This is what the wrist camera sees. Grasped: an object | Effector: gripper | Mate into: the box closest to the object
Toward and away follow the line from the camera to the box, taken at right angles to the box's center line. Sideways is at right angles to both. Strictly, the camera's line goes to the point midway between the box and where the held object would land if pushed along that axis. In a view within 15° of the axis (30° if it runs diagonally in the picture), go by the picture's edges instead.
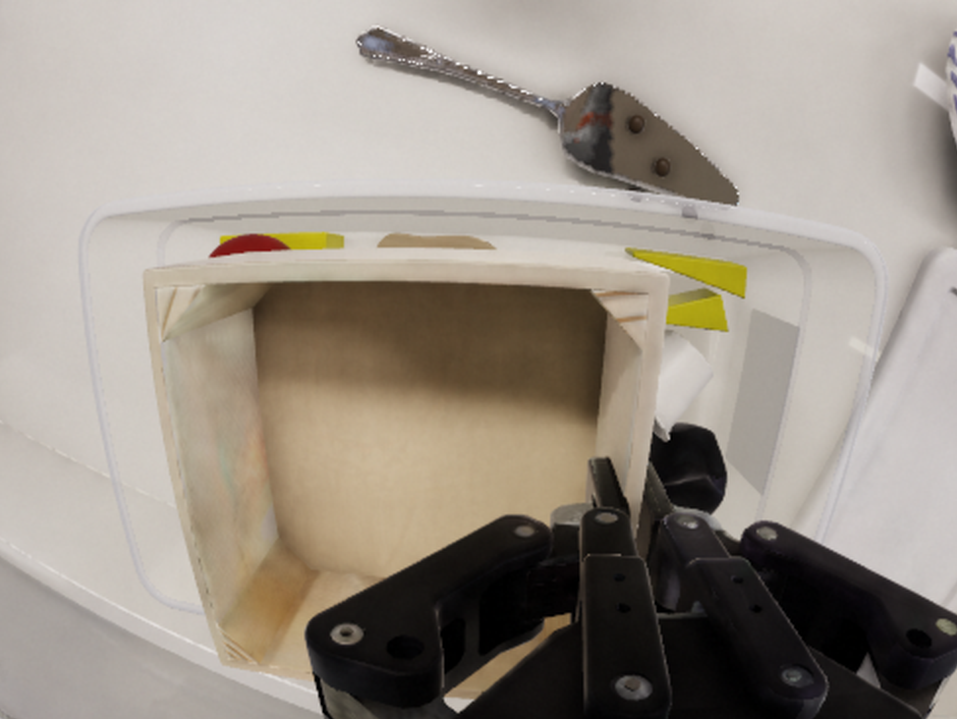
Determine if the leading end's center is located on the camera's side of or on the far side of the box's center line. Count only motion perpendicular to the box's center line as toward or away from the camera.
camera's side

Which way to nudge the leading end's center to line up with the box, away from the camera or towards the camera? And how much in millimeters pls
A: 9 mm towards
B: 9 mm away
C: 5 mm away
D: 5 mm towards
B

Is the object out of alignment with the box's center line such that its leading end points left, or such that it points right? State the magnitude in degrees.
left, 1°

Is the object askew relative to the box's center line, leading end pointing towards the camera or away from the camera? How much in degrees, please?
away, 1°

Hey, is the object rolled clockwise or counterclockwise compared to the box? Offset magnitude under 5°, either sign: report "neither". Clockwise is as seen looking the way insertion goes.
neither

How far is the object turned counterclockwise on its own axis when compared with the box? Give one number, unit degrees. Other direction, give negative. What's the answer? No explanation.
1

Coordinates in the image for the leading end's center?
[425, 434]

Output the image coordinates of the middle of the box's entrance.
[443, 457]

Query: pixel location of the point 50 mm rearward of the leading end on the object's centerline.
[397, 499]

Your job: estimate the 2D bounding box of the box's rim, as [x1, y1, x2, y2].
[85, 219, 882, 657]

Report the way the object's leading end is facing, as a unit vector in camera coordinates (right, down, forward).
[0.04, -0.38, 0.92]

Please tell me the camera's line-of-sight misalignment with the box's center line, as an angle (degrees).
26°

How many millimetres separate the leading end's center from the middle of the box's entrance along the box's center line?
7 mm

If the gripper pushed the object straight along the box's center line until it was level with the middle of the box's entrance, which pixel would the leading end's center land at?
[428, 426]

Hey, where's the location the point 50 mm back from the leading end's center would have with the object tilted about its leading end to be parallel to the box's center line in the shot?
[393, 499]

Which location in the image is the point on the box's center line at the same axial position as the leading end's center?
[440, 465]

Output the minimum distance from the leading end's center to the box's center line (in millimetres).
13 mm

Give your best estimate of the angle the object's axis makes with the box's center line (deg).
1°
